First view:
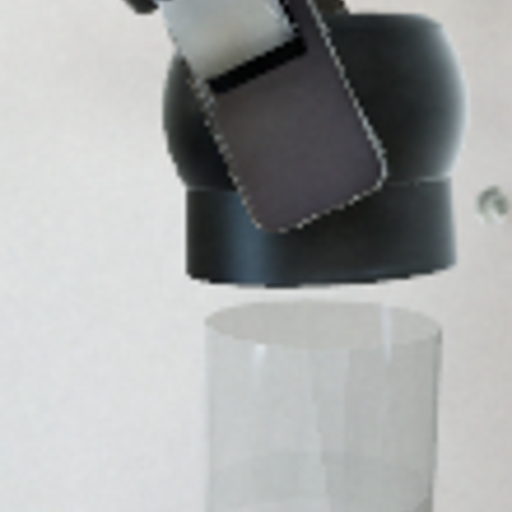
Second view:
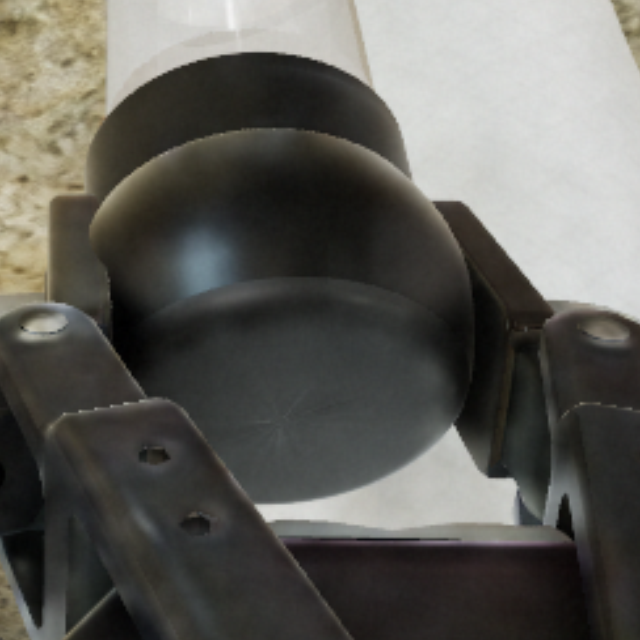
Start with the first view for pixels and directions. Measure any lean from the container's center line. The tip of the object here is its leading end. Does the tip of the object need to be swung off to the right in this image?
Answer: No.
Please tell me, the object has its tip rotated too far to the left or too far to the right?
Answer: Too far to the right.
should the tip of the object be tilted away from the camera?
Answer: yes
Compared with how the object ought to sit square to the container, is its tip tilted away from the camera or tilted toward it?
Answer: Toward it
